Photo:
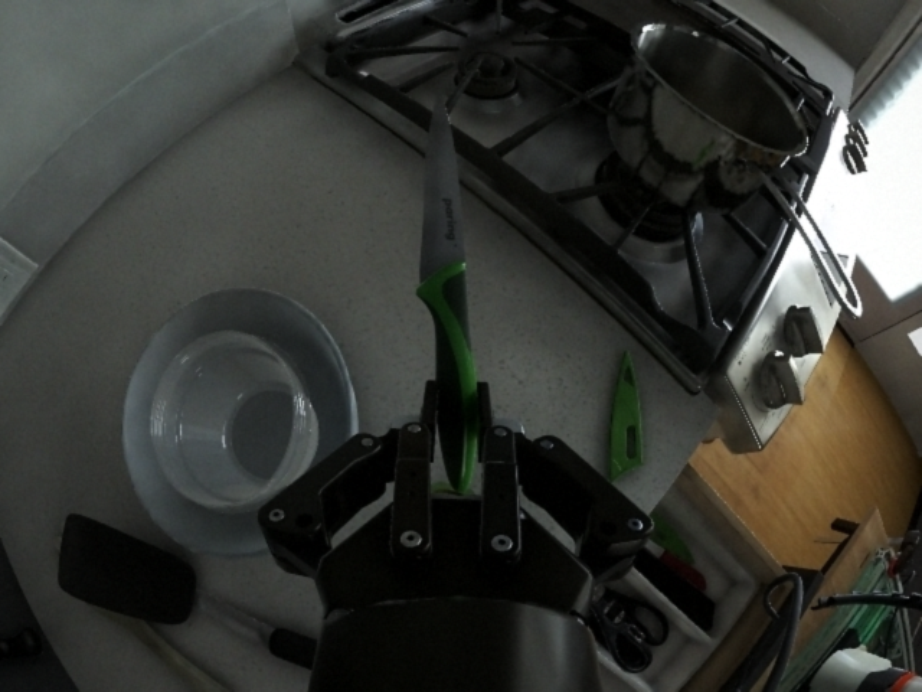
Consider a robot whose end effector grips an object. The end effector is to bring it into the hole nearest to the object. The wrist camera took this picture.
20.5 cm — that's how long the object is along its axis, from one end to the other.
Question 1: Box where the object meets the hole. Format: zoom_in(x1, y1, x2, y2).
zoom_in(410, 360, 600, 550)
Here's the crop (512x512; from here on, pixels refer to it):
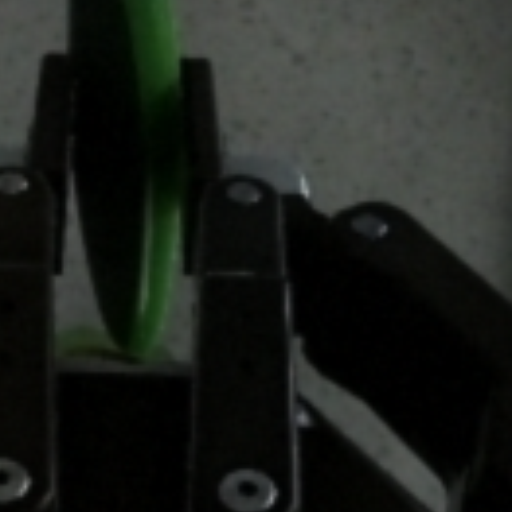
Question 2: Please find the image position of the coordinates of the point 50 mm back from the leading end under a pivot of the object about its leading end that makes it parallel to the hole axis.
[194, 123]
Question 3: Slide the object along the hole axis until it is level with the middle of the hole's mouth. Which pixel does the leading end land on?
[131, 375]
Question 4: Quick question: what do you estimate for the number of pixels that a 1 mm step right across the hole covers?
5.0
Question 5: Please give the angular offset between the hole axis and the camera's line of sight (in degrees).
60°
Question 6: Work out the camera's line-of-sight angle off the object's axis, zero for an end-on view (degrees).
56°
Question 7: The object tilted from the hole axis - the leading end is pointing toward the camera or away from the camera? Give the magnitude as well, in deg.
away, 6°
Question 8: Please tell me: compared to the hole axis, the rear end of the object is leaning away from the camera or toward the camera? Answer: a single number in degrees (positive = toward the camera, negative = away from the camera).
6
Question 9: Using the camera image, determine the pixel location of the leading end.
[136, 353]
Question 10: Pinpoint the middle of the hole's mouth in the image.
[110, 371]
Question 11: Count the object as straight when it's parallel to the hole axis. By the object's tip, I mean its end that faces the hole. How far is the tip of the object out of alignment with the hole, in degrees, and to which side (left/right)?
15 degrees, right
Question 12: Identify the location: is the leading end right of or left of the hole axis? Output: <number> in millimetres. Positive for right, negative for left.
4.2
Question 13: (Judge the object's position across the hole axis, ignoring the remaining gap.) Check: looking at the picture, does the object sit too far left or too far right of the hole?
Too far right
